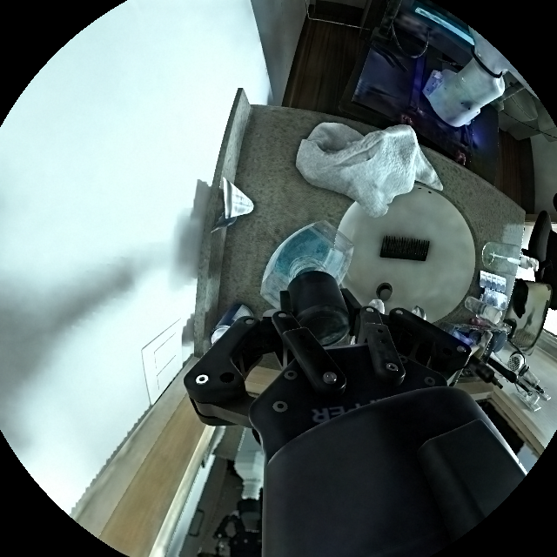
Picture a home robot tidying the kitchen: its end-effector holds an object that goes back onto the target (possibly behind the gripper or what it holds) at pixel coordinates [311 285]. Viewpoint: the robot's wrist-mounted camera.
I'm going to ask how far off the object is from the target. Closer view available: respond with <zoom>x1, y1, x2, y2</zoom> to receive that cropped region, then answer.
<zoom>260, 250, 370, 360</zoom>
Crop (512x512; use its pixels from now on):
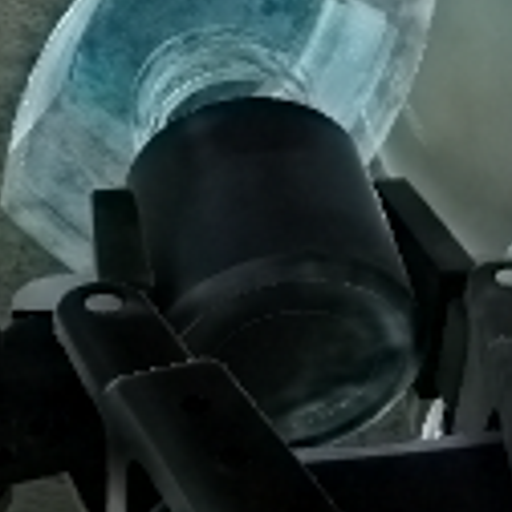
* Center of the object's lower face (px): (245, 197)
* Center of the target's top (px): (239, 164)
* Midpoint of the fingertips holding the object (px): (246, 230)
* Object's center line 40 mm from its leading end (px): (287, 362)
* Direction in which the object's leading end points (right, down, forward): [-0.03, -0.54, 0.84]
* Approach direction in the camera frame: [0.07, -0.21, 0.97]
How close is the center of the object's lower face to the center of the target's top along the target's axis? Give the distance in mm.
Can't tell exactly when looking along the axis: roughly 4 to 24 mm. A side view would settle it.
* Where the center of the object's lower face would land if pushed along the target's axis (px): (240, 180)
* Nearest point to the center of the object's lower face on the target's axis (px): (243, 180)
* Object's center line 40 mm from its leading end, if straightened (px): (268, 278)
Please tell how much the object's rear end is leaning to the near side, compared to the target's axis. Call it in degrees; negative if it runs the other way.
-21
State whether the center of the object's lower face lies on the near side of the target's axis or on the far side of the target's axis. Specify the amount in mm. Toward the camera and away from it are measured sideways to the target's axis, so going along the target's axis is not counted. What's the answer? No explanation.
Far side, 3 mm
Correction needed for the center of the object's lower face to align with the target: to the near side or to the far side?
Near side
